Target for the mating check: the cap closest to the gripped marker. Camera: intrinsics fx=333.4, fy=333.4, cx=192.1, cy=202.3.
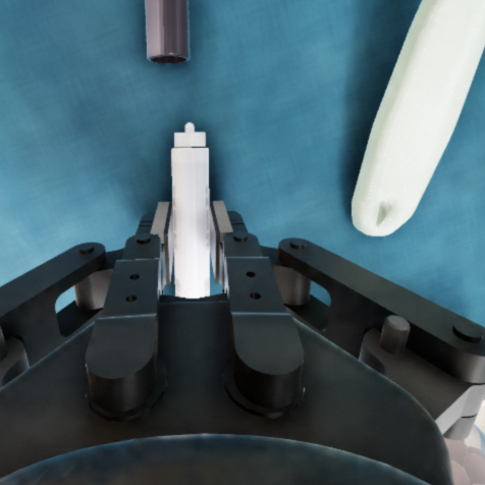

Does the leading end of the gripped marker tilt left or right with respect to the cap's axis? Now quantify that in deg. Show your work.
Leading end at (189, 122)
50 mm back along its center line: (191, 231)
If it were straight, that would be at (191, 230)
The difference has a component of 0.3 px left
At about 2.11 px/mm, that's 0.3 / 2.11 = 0.1 mm
Its rear end leans asin(0.1 / 50) = 0° that way
So: 0 degrees
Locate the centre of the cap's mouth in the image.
(168, 59)
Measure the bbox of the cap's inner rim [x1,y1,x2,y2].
[150, 55, 186, 63]
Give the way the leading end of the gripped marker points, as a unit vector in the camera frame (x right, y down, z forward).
[-0.02, -0.98, -0.17]
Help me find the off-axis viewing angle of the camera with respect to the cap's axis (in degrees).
79 degrees
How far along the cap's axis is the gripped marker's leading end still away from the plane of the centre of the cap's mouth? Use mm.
25.9 mm
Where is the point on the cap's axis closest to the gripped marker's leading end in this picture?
(170, 122)
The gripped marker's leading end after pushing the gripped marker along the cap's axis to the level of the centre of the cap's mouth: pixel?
(188, 60)
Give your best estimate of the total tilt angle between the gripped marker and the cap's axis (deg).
2 degrees
